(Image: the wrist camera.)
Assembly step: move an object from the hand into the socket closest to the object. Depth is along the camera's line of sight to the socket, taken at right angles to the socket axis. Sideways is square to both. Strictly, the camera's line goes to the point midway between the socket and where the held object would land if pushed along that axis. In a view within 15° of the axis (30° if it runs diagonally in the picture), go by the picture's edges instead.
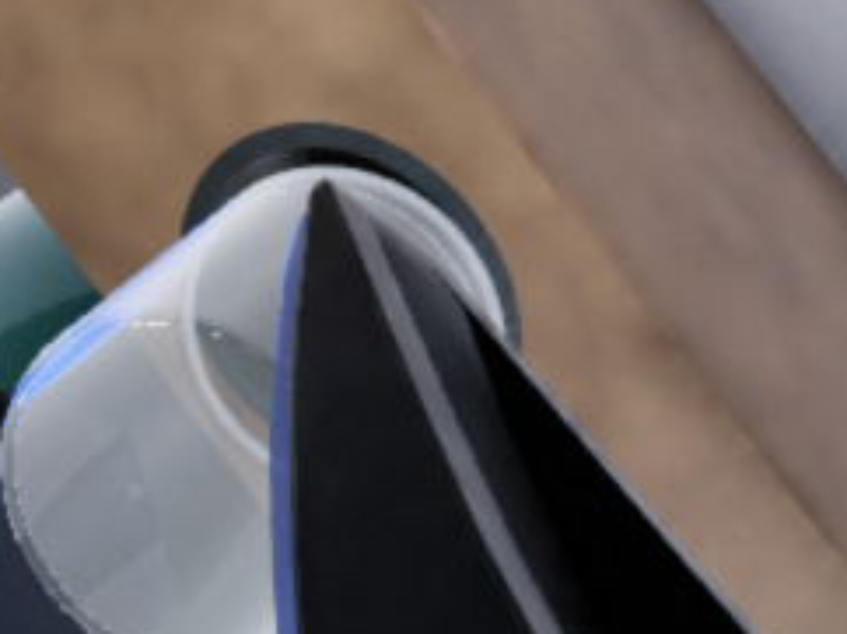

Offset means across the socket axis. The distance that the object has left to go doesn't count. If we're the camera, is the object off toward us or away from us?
toward us
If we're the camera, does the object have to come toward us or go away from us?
away from us
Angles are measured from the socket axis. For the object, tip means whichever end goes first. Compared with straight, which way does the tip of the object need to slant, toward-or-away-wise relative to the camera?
Toward the camera
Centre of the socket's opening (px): (342,301)
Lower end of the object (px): (340,331)
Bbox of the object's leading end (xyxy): [185, 166, 506, 489]
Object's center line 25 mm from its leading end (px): (169,499)
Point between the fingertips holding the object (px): (224,340)
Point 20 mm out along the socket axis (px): (181,451)
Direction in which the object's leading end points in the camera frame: [0.37, -0.22, 0.90]
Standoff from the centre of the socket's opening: 8 mm
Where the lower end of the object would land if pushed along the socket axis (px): (400,274)
